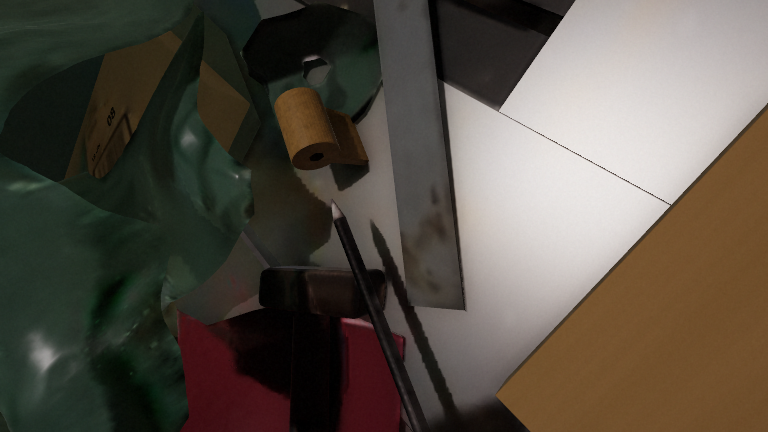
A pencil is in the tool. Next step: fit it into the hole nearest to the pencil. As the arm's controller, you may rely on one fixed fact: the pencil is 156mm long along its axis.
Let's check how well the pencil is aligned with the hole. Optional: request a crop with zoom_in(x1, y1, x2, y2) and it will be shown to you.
zoom_in(230, 140, 360, 270)
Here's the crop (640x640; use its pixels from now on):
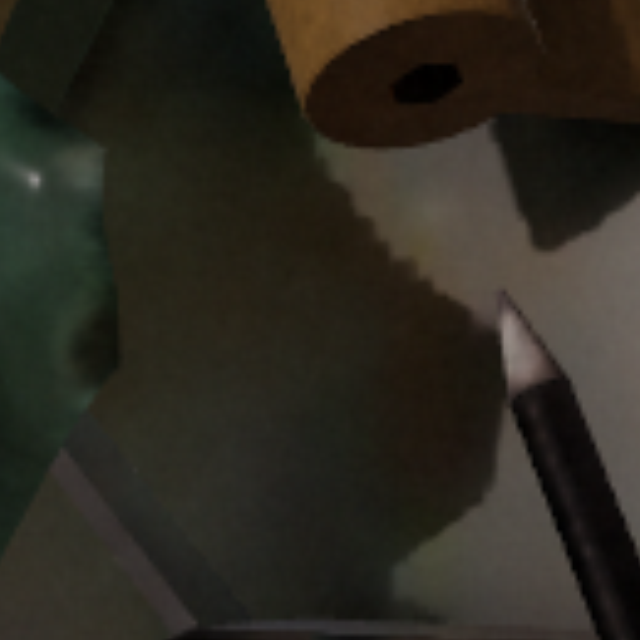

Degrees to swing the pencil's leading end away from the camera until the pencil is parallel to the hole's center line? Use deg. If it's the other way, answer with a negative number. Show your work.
If it were straight, the pencil would be seen about 67° from end-on
It's seen about 66° from end-on
Its tail end leans 67 - 66 = 1° towards the camera, so its leading end points away from the camera
Final answer: -1

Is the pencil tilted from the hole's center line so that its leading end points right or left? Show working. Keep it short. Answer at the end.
Leading end at [499, 289]
30 mm back along its center line: [600, 551]
If it were straight, that would be at [591, 556]
The difference has a component of 10.4 px right
At about 10.25 px/mm, that's 10.4 / 10.25 = 1.0 mm
Its tail end leans asin(1.0 / 30) = 2° that way, so its leading end points left
Final answer: Left
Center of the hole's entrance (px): [426, 84]
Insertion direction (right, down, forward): [-0.35, -0.89, 0.29]
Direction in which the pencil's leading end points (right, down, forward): [-0.38, -0.87, 0.31]
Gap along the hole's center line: 26.4 mm
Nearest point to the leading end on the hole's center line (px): [499, 295]
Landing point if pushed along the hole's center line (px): [425, 76]
